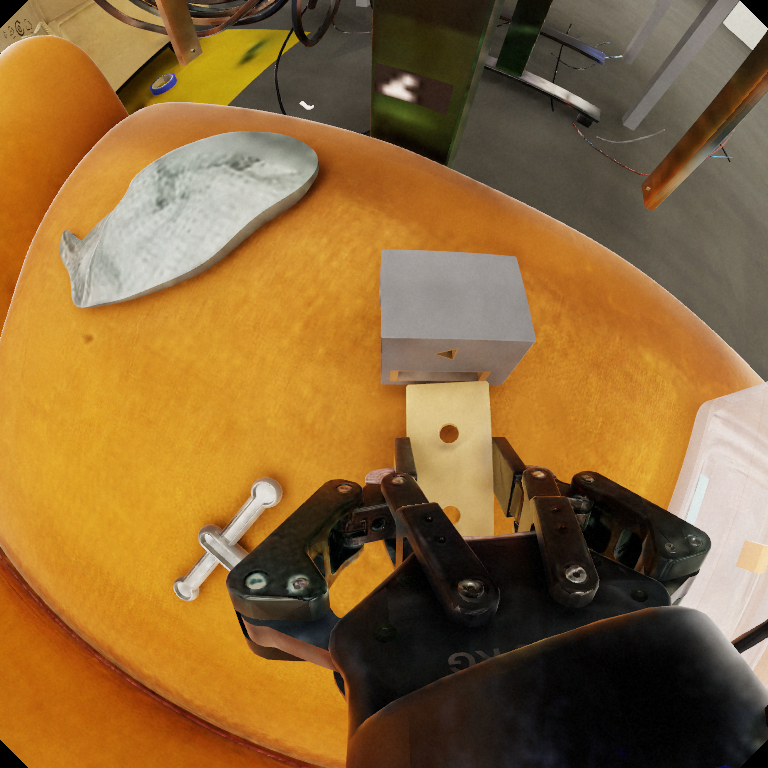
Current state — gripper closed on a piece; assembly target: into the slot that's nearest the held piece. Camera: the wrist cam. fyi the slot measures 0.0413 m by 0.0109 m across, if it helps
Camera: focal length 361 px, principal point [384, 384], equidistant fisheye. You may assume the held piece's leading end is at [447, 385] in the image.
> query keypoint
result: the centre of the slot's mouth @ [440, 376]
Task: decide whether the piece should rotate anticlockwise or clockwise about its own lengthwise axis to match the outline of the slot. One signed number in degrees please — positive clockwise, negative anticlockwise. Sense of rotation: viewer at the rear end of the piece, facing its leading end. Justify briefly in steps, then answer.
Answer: Across its leading end, its midline runs from [407, 387] to [487, 383]
Matched to the slot, that would run from [407, 384] to [486, 385]
So it's rolled about 12° anticlockwise
Answer: 12
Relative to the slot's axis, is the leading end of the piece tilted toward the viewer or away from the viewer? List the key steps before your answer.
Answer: If it were straight, the piece would be seen about 68° from end-on
It's seen about 74° from end-on
Its rear end leans 74 - 68 = 6° away from the viewer, so its leading end points toward the viewer
Answer: toward
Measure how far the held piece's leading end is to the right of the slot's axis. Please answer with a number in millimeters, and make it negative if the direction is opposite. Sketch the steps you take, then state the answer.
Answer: Leading end at [447, 385], slot at [440, 376]
Gap along the axis ≈ 3.6 mm
Pushed straight in, it lands at [446, 378]
Its miss has a component of 6.7 px to the right
Scale that way ≈ 2.03 px/mm
Offset = 6.7 / 2.03 = 3.3 mm
Answer: 3.3
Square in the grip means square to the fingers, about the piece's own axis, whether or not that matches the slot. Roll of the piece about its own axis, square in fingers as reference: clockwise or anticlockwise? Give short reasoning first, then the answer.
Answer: Across its leading end, its midline runs from [407, 387] to [487, 383]
Square in the fingers, that would run from [407, 384] to [486, 385]
So it's rolled about 12° anticlockwise
Answer: anticlockwise
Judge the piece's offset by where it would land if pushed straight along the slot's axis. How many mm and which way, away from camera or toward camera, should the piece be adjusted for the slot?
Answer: 3.0 mm toward the camera.
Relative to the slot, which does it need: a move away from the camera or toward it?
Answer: toward
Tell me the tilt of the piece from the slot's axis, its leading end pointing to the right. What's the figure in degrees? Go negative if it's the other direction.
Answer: 1
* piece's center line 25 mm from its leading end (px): [449, 435]
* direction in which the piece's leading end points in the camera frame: [0.01, -0.96, 0.27]
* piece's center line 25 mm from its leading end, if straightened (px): [450, 434]
